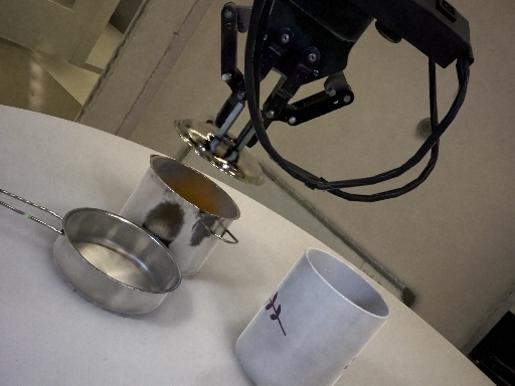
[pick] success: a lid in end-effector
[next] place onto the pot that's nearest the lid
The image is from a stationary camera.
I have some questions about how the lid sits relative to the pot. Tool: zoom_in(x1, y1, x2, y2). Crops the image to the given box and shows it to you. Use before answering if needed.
zoom_in(110, 80, 320, 290)
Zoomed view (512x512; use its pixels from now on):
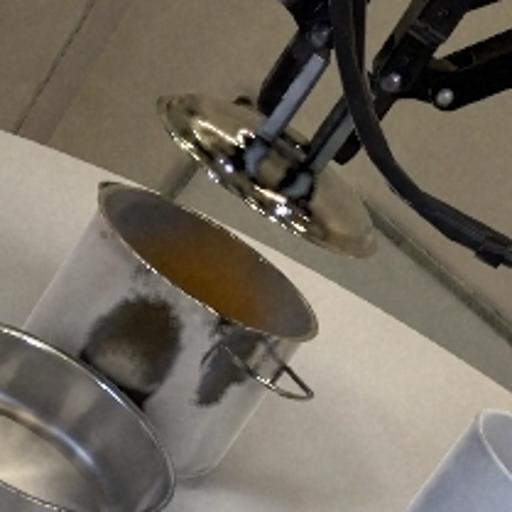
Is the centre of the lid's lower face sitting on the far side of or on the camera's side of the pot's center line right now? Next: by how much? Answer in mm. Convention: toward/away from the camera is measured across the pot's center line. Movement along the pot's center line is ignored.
Hard to tell from this view: somewhere between 11.0 mm to the camera's side and 2.0 mm to the far side. I'd look again from closer, or from another side.
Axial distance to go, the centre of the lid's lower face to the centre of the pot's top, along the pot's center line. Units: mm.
39.0 mm
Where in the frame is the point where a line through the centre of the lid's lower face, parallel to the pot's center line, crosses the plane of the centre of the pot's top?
(212, 261)
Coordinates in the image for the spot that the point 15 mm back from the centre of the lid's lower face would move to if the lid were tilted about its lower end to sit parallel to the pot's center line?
(292, 141)
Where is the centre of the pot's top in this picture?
(211, 260)
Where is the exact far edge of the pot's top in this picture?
(230, 231)
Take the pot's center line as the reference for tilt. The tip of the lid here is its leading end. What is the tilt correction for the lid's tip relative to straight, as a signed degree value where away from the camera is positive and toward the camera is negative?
-2°
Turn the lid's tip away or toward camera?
toward
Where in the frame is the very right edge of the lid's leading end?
(377, 250)
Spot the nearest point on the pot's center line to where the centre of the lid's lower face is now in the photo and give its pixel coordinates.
(268, 174)
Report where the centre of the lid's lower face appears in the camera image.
(269, 175)
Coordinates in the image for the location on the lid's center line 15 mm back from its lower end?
(292, 141)
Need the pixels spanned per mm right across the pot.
2.7
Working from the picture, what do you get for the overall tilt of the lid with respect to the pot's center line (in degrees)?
2°
